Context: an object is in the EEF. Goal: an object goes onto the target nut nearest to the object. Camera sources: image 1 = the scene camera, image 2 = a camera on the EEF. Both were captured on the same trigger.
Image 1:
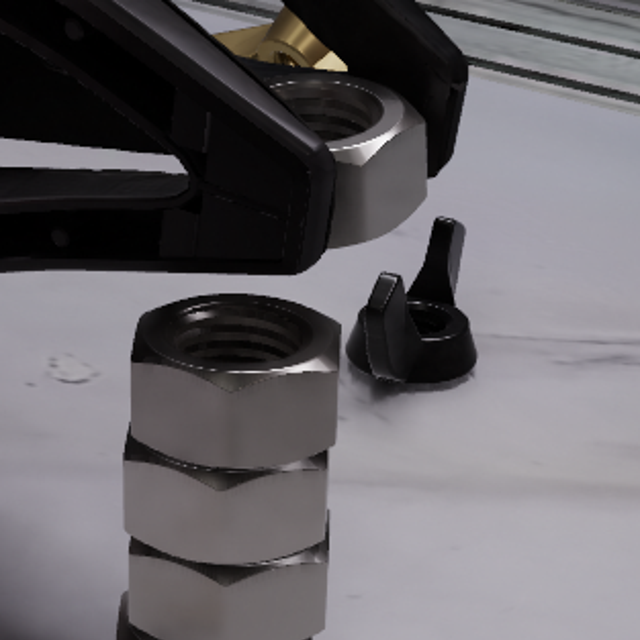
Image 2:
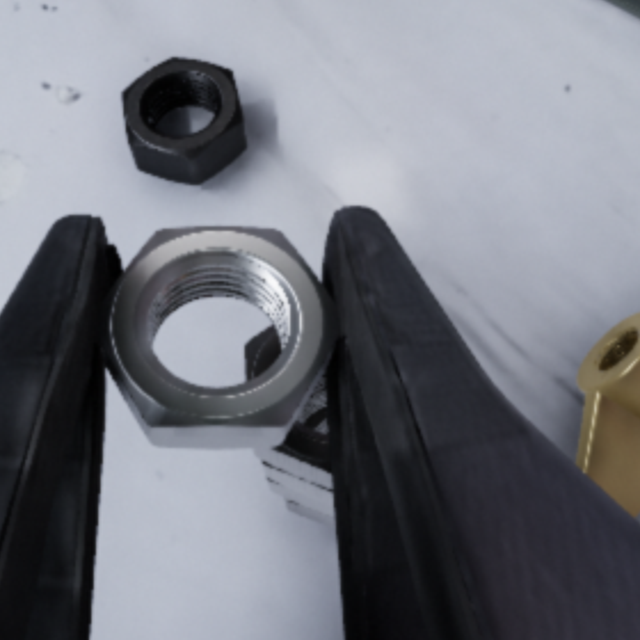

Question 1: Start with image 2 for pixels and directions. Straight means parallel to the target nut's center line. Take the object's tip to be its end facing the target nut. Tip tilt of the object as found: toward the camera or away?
As found, the tip is tilted 2° away from the camera.

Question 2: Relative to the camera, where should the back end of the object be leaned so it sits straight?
Away from the camera

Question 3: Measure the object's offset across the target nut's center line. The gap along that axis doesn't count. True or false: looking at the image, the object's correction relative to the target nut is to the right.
True

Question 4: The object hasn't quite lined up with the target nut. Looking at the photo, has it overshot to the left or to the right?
It has overshot to the left.

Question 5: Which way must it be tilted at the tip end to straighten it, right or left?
right

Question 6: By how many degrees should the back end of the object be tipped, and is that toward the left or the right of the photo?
7°, toward the left.

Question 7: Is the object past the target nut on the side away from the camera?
Yes

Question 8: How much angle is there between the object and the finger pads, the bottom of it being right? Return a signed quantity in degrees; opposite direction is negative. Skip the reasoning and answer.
-1
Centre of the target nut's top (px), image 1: [240, 330]
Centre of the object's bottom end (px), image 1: [312, 207]
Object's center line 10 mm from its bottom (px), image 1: [308, 128]
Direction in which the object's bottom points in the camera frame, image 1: [0.01, 0.82, 0.58]
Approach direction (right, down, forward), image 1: [-0.07, 0.86, 0.50]
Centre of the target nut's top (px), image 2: [339, 377]
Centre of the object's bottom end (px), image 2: [216, 355]
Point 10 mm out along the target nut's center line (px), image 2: [339, 351]
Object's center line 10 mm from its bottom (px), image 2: [217, 327]
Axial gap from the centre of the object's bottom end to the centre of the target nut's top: 1.09 cm
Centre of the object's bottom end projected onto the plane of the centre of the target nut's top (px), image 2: [226, 383]
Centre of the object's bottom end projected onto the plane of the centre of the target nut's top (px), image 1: [309, 293]

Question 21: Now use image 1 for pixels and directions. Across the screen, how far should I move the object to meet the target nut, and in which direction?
7.8 mm to the left

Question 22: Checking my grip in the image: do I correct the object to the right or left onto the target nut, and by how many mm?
Left, 7.8 mm
